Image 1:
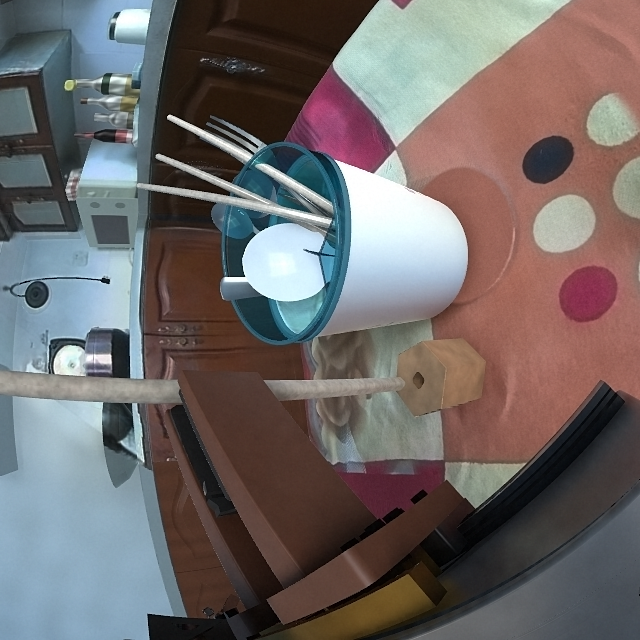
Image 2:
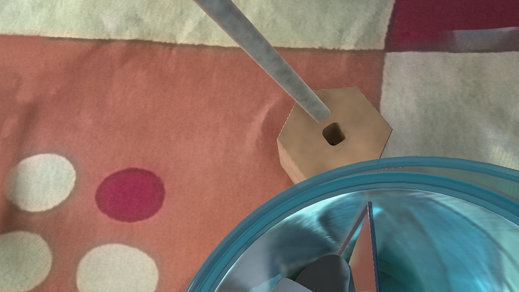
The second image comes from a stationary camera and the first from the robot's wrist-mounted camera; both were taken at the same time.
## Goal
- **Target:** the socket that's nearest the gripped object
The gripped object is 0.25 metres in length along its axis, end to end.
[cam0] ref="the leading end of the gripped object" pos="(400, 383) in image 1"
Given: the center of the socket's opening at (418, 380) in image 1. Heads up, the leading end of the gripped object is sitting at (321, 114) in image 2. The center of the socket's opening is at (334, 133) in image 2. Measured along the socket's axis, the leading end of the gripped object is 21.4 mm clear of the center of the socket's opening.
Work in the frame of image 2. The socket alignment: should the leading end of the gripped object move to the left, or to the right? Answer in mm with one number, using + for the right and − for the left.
6
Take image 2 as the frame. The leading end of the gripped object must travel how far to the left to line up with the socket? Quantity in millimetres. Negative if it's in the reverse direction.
-6
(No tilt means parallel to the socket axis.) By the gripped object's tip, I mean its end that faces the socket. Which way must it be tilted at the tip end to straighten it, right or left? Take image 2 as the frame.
left
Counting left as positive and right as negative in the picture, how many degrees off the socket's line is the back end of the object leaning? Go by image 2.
20.9°
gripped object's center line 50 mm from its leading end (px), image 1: (348, 387)
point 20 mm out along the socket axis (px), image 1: (394, 384)
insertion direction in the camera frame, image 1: [0.89, 0.00, 0.46]
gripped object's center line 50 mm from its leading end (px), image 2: (268, 59)
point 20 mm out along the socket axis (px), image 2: (337, 117)
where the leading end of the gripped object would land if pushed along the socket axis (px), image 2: (319, 132)
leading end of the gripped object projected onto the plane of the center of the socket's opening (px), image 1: (425, 379)
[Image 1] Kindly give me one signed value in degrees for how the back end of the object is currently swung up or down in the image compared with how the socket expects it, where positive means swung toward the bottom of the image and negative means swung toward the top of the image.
-2.0°
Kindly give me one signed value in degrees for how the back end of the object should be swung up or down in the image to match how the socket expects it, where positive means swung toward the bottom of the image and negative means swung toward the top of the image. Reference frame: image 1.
+2.0°
